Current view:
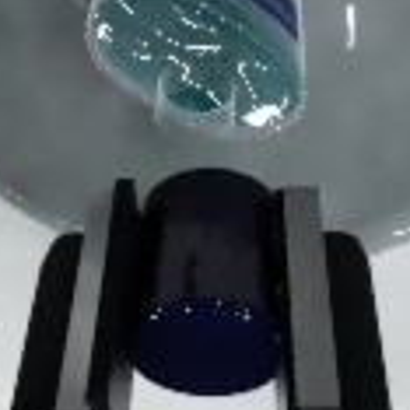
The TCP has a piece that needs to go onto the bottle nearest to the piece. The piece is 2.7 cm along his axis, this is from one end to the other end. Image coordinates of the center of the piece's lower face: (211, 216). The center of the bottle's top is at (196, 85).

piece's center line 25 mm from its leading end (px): (207, 345)
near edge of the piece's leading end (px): (216, 166)
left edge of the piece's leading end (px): (141, 211)
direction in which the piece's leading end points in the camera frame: [0.04, -0.64, 0.77]
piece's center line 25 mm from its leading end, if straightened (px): (203, 351)
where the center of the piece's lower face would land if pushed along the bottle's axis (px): (219, 88)

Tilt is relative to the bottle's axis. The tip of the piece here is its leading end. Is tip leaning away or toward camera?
away

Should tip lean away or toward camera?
toward

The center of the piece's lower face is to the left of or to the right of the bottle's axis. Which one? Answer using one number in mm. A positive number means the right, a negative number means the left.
+4.6

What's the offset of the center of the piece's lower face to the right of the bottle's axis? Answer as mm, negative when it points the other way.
+4.6
